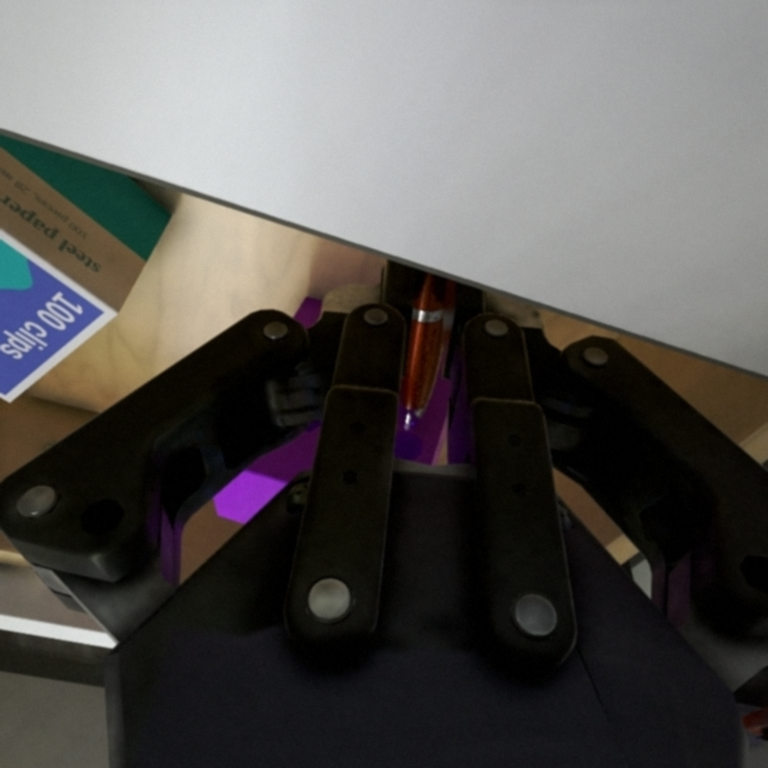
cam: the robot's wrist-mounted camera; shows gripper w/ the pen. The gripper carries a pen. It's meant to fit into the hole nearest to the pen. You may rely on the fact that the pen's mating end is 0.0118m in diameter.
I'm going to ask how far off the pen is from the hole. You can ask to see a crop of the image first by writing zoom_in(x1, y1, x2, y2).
zoom_in(330, 330, 500, 500)
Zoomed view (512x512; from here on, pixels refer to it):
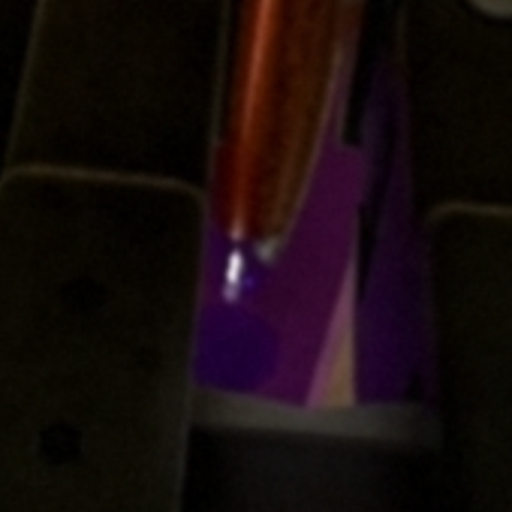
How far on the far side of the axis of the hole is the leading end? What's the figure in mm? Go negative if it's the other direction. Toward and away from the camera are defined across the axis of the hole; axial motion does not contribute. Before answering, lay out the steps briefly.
Leading end at (237, 292), hole at (224, 349)
Gap along the axis ≈ 4.5 mm
Pushed straight in, it lands at (234, 317)
Its miss has a component of 32.3 px away from the camera
Scale that way ≈ 7.02 px/mm
Offset = 32.3 / 7.02 = 4.6 mm
So: 4.6
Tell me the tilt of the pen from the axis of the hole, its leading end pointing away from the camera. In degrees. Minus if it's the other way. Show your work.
Leading end at (237, 292)
30 mm back along its center line: (265, 108)
If it were straight, that would be at (265, 105)
The difference has a component of 3.4 px toward the camera
At about 7.08 px/mm, that's 3.4 / 7.08 = 0.5 mm
Its back end leans asin(0.5 / 30) = 1° that way, so its leading end points away from the camera
So: 1
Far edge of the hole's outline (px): (230, 306)
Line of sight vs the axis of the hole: 37 degrees
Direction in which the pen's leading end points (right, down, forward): [-0.06, 0.67, 0.74]
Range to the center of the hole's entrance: 20.8 cm
